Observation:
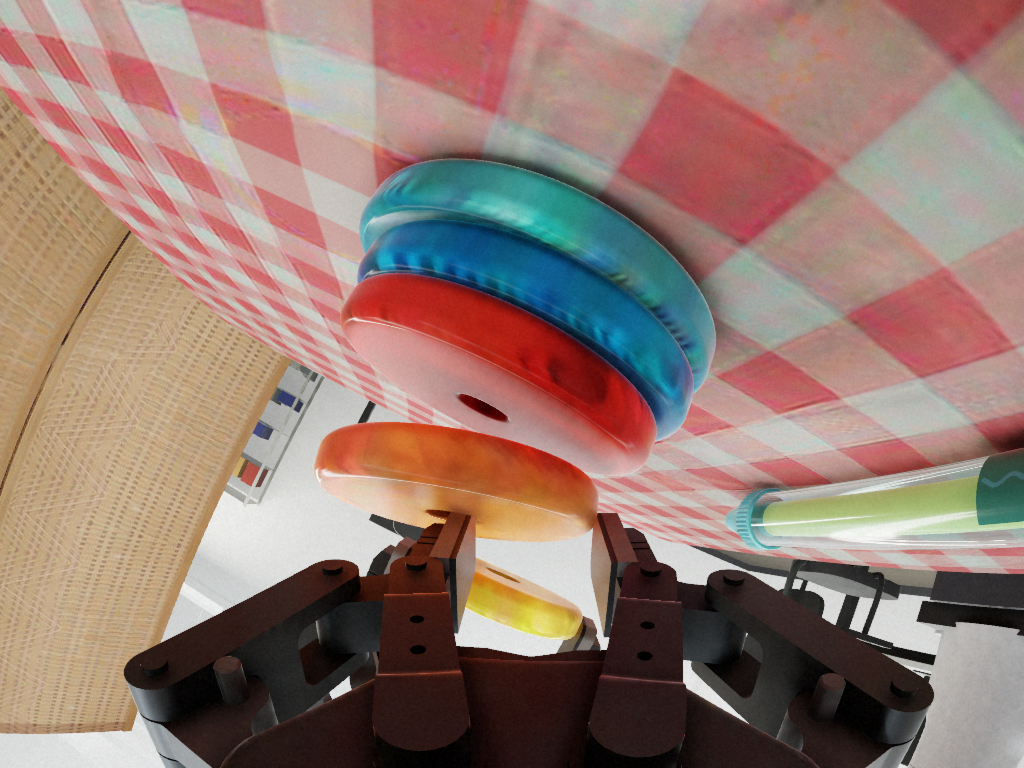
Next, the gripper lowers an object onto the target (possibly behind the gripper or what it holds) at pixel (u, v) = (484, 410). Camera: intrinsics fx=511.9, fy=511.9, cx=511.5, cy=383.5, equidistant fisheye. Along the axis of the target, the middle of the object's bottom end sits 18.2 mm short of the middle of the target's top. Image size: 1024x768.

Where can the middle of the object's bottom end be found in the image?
(459, 471)
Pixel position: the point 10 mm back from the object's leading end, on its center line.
(453, 501)
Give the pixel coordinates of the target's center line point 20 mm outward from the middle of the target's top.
(455, 472)
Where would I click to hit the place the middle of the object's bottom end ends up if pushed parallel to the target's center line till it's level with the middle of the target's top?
(484, 419)
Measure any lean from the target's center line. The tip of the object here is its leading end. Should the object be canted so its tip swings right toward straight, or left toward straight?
Right
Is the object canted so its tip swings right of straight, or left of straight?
Left
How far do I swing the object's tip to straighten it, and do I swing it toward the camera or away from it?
11°, toward the camera
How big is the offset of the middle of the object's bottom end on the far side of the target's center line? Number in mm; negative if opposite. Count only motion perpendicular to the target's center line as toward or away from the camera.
14
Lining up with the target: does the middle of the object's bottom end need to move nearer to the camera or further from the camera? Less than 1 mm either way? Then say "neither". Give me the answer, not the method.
Nearer
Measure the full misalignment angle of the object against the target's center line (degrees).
19 degrees
